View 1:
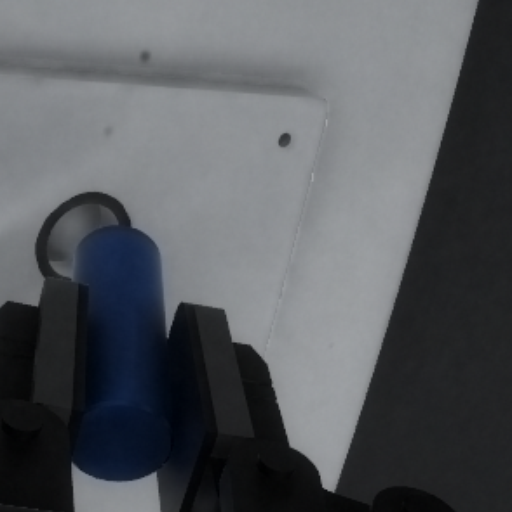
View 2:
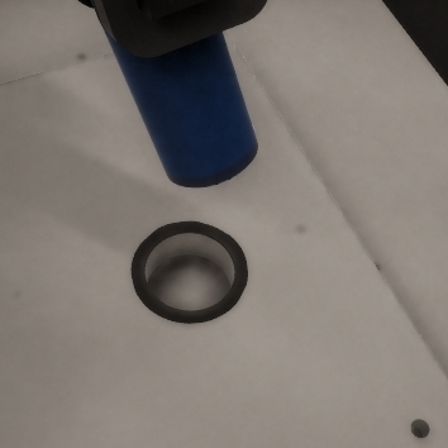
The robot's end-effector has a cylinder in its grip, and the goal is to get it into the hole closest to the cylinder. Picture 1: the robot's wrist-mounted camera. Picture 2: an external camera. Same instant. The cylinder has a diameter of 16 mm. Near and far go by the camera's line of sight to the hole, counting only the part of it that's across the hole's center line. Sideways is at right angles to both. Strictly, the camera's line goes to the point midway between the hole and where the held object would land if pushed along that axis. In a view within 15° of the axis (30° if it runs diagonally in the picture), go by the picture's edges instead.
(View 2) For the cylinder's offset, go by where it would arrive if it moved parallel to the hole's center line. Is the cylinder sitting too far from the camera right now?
Yes
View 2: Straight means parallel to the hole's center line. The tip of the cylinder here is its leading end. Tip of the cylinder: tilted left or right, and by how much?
Right by 22°
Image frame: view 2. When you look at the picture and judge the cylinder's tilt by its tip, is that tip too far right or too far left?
The tip is too far right.
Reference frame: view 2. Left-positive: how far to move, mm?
2.4 mm
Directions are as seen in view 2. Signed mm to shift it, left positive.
2.4 mm
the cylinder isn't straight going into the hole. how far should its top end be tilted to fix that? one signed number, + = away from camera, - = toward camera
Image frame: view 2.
-19°
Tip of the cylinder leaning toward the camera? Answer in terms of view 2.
Yes
